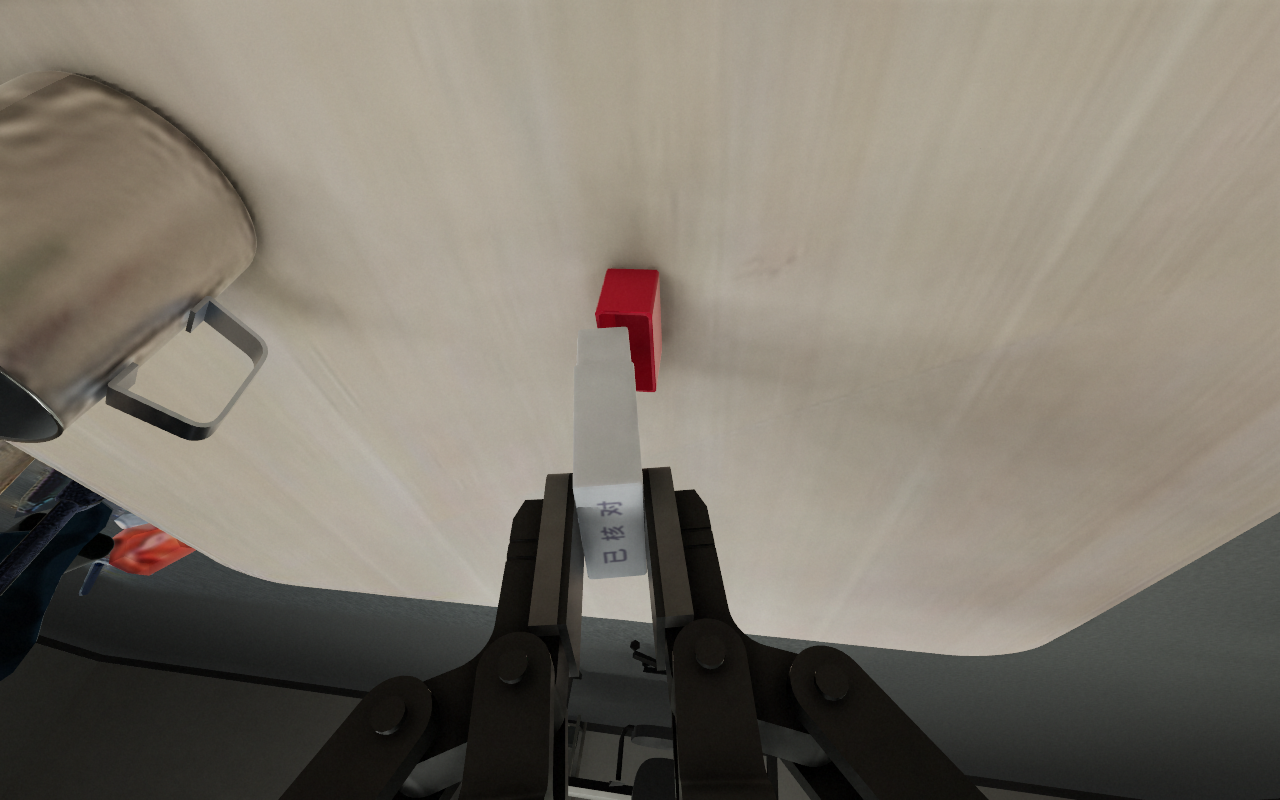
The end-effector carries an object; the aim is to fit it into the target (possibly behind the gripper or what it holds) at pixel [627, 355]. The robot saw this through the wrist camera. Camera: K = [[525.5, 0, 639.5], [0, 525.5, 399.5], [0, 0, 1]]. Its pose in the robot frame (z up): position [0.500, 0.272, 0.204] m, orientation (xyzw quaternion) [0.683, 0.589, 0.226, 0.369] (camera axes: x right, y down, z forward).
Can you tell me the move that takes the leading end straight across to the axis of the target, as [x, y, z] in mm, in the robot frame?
[1.1, 5.1, 0.0]

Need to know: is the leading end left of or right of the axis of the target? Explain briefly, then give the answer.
Leading end at [607, 375], target at [627, 355]
Gap along the axis ≈ 9.6 mm
Pushed straight in, it lands at [611, 353]
Its miss has a component of 15.7 px left
Scale that way ≈ 3.05 px/mm
Offset = 15.7 / 3.05 = 5.1 mm
Final answer: left

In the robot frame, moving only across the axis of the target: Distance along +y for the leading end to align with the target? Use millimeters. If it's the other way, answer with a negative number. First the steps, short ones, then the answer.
Move right ≈ 5.2 mm, along [0.37, 0.93, 0.00]
Move farther from the camera ≈ -0.9 mm, along [0.93, -0.37, 0.00]
y: 5.2 × 0.93 + -0.9 × -0.37 = 5.2 mm
Final answer: 5.2

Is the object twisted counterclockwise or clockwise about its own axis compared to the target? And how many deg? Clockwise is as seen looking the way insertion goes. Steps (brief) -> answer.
Across its leading end, its midline runs from [583, 376] to [630, 373]
Matched to the target, that would run from [583, 377] to [630, 373]
So it's rolled about 1° clockwise
Final answer: clockwise, 1°

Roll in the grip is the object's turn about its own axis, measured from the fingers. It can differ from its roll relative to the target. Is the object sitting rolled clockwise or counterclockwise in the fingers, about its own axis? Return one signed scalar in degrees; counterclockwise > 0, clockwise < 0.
0

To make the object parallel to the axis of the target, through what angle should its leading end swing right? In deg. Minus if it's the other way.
9

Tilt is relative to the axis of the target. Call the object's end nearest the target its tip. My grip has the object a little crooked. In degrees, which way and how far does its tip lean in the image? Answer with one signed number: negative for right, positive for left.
9°

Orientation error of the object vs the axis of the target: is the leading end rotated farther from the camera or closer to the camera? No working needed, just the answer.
farther

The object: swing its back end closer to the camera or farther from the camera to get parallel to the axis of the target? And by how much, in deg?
farther, 14°

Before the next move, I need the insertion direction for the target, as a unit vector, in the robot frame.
[0.00, 0.00, -1.00]
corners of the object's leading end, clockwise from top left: [577, 329], [627, 326], [632, 414], [588, 418]
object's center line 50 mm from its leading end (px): [611, 495]
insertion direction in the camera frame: [0.13, -0.77, 0.63]
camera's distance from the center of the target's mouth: 17.3 cm
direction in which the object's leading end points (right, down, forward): [-0.07, -0.62, 0.78]
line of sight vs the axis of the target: 47°
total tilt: 17°
